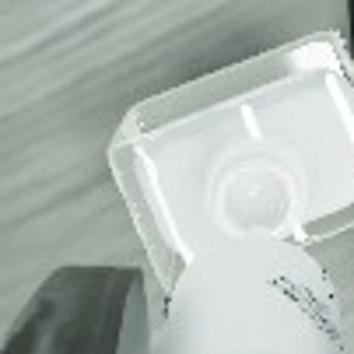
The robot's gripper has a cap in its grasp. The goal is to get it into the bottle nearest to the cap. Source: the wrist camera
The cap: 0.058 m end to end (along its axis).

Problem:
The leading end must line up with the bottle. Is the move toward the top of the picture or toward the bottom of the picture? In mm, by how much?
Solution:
Up, 2 mm
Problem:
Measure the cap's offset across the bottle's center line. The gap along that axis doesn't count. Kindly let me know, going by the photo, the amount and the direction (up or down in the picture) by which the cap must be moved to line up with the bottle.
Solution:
Up, 2 mm
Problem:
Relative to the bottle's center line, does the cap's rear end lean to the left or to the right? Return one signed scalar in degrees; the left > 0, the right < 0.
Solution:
1
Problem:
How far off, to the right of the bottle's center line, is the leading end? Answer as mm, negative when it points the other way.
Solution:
0
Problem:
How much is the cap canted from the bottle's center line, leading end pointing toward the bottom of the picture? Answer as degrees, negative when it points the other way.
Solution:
-1
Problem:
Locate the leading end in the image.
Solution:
x=256, y=235
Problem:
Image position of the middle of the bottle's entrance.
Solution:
x=256, y=202
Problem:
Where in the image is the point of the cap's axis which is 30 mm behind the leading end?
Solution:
x=253, y=328
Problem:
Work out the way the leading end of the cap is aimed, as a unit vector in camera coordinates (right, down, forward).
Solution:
[-0.03, -0.15, 0.99]
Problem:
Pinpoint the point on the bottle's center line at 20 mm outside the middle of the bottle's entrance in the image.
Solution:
x=258, y=249
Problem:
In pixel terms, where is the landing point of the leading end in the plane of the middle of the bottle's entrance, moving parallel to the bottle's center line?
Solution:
x=255, y=219
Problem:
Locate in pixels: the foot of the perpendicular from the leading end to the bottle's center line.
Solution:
x=257, y=218
